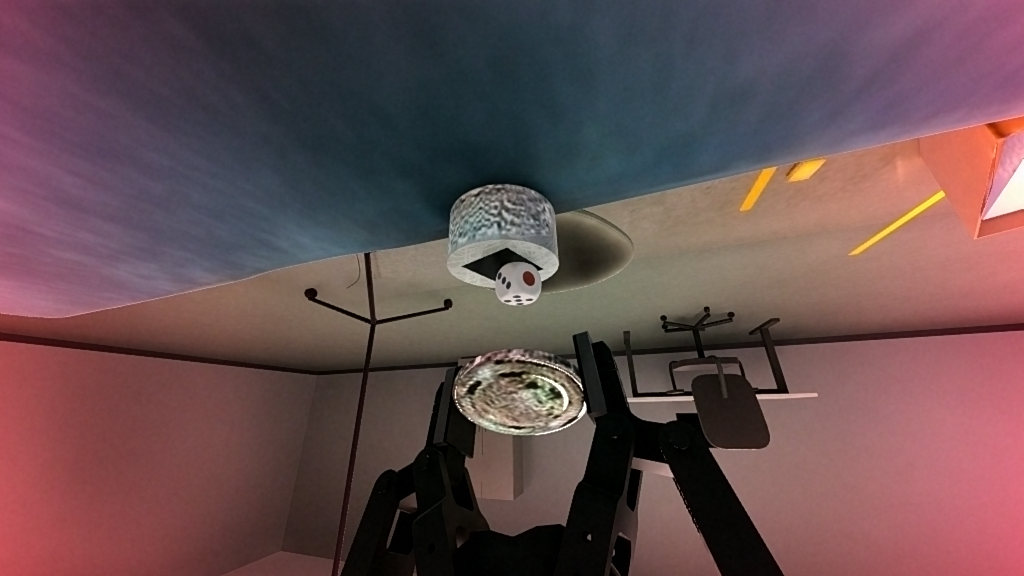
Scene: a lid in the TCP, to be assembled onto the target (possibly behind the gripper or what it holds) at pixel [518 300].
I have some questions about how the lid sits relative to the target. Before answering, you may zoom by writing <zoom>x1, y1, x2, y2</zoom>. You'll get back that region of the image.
<zoom>410, 260, 600, 450</zoom>
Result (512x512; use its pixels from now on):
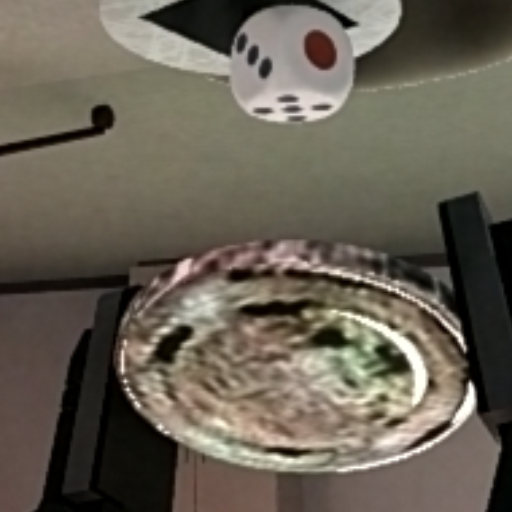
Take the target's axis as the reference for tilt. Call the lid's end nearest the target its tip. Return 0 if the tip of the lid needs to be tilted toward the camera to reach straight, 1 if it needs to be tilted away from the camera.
0
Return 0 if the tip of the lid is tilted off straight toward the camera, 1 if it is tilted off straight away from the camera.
1
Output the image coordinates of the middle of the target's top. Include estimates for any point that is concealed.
[292, 109]
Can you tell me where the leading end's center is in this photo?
[298, 360]
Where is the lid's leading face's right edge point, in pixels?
[482, 364]
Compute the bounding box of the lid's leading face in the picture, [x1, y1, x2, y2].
[117, 240, 483, 453]
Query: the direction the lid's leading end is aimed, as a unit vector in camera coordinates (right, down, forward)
[0.04, -0.61, 0.79]
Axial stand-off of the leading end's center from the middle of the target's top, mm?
44 mm
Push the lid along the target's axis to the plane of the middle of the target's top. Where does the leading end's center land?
[293, 109]
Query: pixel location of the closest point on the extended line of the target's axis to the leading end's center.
[298, 360]
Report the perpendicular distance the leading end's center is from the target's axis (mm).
0 mm
